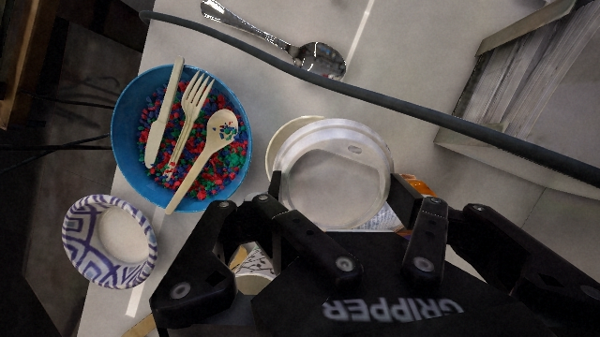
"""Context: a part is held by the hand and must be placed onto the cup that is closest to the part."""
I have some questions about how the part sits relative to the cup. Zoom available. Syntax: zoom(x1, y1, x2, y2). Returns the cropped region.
zoom(220, 40, 480, 300)
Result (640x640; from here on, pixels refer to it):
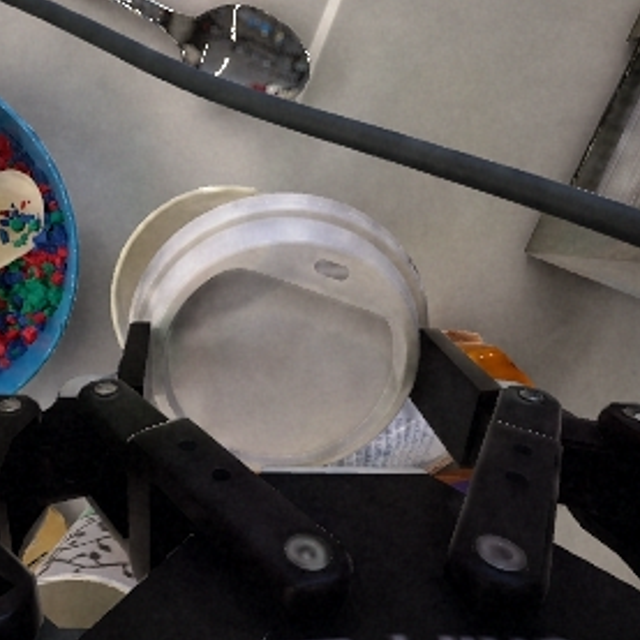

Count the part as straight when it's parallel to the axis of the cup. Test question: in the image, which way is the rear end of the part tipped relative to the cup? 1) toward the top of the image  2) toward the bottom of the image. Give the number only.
2

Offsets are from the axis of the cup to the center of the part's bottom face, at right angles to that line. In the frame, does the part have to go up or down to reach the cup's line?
It has to go up in the frame.

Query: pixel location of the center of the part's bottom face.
(276, 340)

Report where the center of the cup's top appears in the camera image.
(225, 304)

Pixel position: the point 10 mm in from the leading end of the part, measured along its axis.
(279, 356)

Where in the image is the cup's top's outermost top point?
(226, 183)

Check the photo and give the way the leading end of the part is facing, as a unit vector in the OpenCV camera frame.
[0.03, -0.42, 0.91]

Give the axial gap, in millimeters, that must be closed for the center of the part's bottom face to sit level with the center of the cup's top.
Hard to tell when looking along the axis: probably 32 to 54 mm. A side view would help.

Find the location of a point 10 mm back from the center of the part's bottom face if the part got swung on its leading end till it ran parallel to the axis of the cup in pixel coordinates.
(278, 347)

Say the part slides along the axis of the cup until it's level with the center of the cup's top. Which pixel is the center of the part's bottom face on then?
(270, 319)
